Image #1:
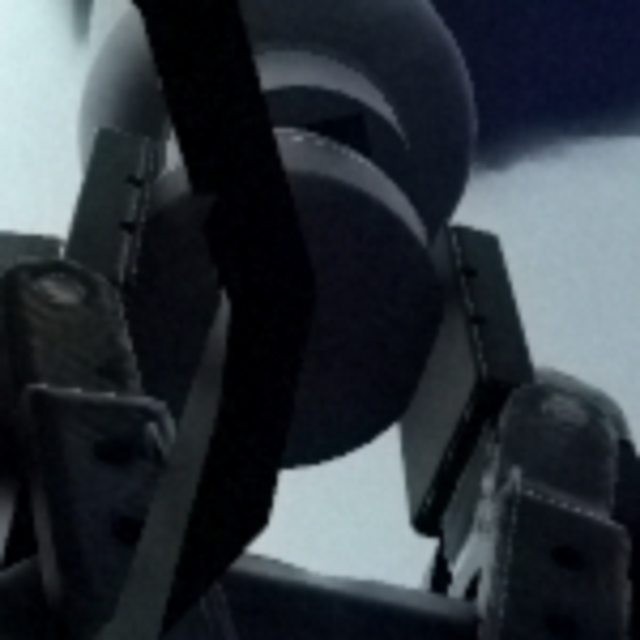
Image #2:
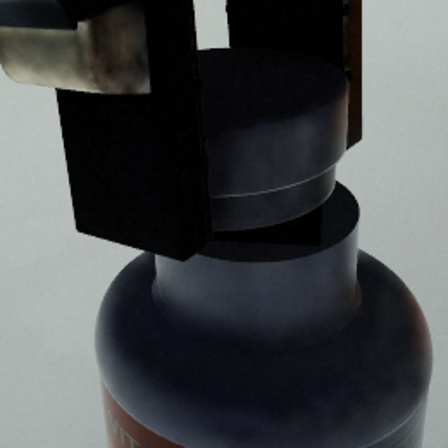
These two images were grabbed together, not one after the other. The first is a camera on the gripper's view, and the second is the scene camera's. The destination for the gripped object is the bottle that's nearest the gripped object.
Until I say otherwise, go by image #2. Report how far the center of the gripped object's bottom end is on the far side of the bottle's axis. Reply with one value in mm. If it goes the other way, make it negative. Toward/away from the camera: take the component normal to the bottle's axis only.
5.0
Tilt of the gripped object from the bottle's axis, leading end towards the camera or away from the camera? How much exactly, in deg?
towards, 3°
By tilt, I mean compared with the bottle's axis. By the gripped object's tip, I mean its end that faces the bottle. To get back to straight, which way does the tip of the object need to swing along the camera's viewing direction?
Away from the camera
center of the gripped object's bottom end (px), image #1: (271, 265)
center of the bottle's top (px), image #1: (295, 207)
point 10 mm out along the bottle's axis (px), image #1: (303, 239)
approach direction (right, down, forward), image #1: [-0.10, -0.41, 0.90]
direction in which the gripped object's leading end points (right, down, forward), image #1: [-0.04, -0.43, 0.90]
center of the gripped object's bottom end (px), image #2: (217, 179)
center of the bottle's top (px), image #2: (252, 207)
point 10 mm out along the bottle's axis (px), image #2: (251, 152)
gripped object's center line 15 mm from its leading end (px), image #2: (215, 94)
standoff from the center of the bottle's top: 2.6 mm
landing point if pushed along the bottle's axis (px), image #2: (218, 192)
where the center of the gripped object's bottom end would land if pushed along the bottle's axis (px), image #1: (269, 256)
